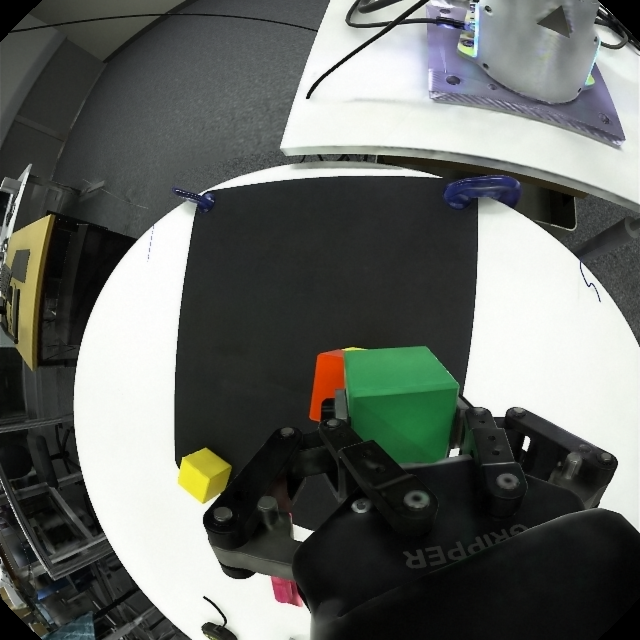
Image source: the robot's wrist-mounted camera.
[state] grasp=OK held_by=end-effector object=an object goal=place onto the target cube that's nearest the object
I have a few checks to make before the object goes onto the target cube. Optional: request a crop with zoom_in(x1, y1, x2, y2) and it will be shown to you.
zoom_in(270, 250, 510, 490)
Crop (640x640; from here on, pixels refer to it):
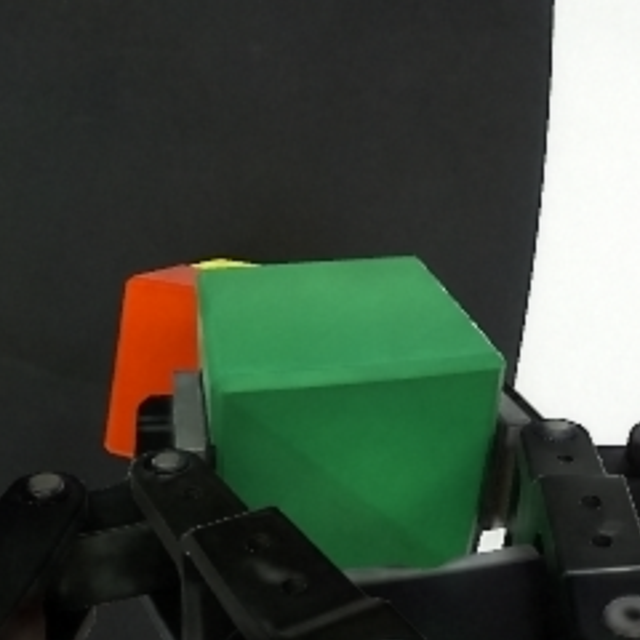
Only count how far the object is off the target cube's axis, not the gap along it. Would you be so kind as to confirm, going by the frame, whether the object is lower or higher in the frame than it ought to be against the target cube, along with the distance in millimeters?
Higher, 10.6 mm
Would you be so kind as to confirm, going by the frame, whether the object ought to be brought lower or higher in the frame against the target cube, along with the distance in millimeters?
Lower, 10.6 mm
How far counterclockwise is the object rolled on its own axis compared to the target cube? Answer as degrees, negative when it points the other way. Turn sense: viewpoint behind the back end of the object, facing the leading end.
8
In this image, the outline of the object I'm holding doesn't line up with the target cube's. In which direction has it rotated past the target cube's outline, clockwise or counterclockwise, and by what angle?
Counterclockwise, 8°.
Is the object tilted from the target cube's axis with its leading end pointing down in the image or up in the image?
up
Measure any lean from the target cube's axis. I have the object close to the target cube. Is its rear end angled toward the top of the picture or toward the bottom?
Bottom
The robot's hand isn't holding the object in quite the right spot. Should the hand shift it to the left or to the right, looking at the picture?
It should shift it to the left.
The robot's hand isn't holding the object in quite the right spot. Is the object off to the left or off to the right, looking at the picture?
It's off to the right.
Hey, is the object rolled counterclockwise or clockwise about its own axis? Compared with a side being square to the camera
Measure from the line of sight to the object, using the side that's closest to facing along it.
clockwise
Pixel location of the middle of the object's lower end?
x=308, y=361
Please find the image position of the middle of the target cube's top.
x=202, y=385
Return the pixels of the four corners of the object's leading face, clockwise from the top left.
x=196, y=266, x=419, y=253, x=401, y=439, x=201, y=456
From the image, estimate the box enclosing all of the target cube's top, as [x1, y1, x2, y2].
[103, 278, 310, 491]
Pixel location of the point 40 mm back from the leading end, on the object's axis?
x=346, y=464
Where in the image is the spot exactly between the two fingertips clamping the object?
x=316, y=398
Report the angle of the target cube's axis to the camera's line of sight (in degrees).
19°
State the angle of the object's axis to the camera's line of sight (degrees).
31°
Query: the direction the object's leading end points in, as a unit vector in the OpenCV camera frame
[0.02, -0.27, 0.96]
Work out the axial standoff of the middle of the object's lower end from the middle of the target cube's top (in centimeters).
1.71 cm
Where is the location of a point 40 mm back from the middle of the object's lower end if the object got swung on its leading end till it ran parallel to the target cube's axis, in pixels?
x=279, y=401
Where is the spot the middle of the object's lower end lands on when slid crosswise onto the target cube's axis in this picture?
x=183, y=399
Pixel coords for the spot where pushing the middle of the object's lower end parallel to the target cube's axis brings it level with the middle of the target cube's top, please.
x=316, y=348
